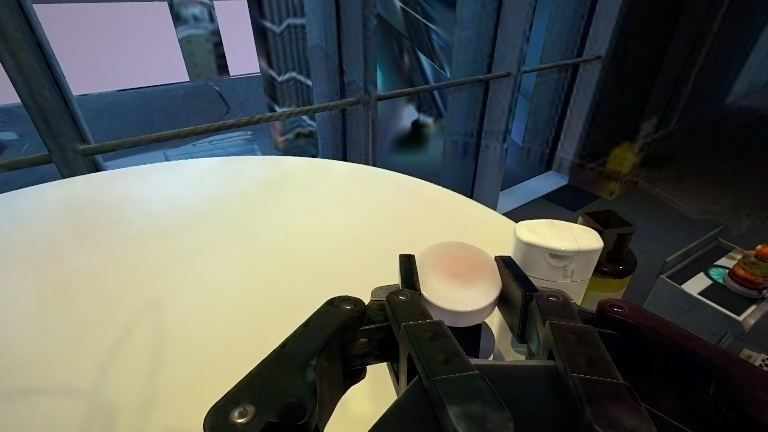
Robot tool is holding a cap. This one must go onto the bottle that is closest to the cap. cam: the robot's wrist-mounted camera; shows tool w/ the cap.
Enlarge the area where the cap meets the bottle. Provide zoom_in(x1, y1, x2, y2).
zoom_in(350, 190, 560, 400)
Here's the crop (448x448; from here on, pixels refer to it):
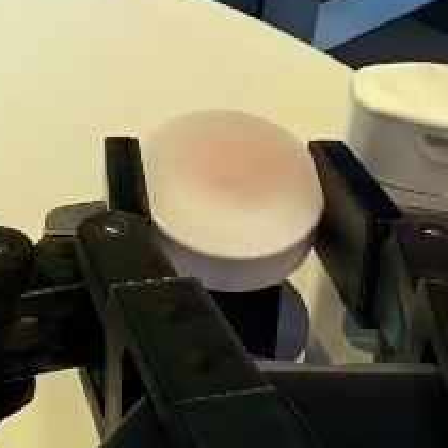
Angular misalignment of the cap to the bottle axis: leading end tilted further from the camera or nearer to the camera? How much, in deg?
Further, 10 degrees
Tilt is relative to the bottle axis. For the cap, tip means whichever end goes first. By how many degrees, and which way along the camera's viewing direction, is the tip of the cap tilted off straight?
10° away from the camera
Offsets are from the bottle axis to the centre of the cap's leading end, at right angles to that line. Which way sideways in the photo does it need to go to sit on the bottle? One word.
right
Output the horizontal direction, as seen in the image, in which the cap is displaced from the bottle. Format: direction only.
left
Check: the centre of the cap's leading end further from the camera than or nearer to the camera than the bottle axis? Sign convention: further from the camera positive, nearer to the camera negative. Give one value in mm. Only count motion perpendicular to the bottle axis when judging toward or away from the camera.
5
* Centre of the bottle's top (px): (231, 310)
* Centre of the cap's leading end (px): (221, 211)
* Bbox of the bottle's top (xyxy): [154, 253, 309, 377]
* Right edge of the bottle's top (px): (310, 326)
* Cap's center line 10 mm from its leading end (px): (226, 182)
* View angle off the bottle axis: 41 degrees
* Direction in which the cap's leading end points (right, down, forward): [0.02, 0.74, 0.67]
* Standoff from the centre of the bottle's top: 24 mm
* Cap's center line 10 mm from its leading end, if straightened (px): (226, 176)
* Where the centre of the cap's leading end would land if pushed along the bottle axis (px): (212, 287)
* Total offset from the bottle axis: 7 mm
